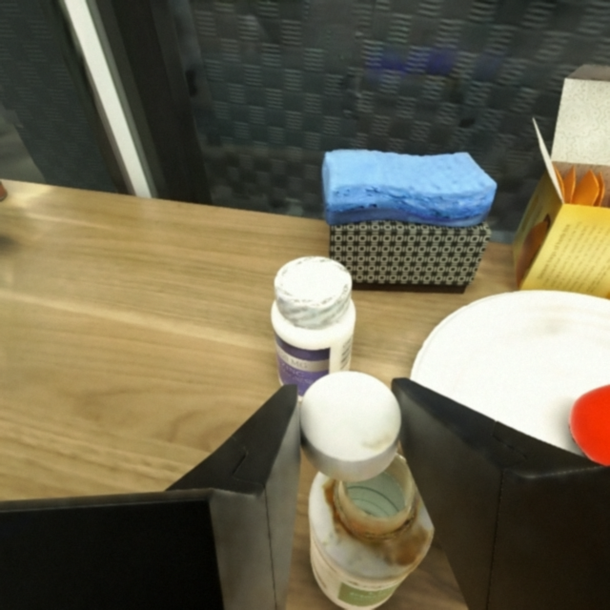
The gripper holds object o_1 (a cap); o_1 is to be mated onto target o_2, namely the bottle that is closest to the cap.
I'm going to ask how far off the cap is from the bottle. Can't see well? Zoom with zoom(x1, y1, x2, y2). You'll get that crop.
zoom(210, 350, 430, 570)
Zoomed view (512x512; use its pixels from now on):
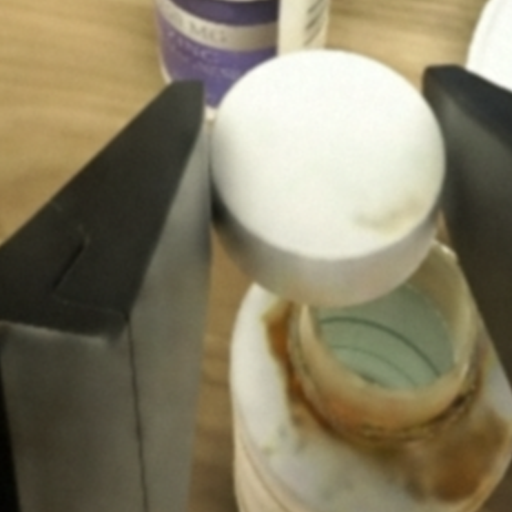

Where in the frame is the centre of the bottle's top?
[392, 305]

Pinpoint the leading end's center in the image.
[322, 193]

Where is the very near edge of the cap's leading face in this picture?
[293, 304]

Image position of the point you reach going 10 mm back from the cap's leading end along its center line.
[324, 146]

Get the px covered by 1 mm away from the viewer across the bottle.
7.8

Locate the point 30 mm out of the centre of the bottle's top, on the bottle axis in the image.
[425, 197]

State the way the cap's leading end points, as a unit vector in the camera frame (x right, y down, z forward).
[0.05, 0.75, 0.67]

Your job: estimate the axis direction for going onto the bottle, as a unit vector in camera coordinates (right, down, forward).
[0.02, 0.70, 0.71]

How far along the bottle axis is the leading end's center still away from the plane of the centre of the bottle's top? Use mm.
18.1 mm

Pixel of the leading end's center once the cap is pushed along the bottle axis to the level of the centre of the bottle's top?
[314, 255]

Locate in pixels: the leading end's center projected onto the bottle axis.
[410, 246]

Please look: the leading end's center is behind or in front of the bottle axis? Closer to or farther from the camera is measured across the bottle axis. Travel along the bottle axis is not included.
Behind

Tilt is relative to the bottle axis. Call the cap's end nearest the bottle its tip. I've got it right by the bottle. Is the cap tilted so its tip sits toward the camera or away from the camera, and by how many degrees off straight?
Tip toward the camera, 3°

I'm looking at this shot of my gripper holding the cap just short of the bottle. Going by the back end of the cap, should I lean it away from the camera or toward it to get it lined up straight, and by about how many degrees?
Toward the camera, 3°

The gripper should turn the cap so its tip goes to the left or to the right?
So the tip goes to the left.
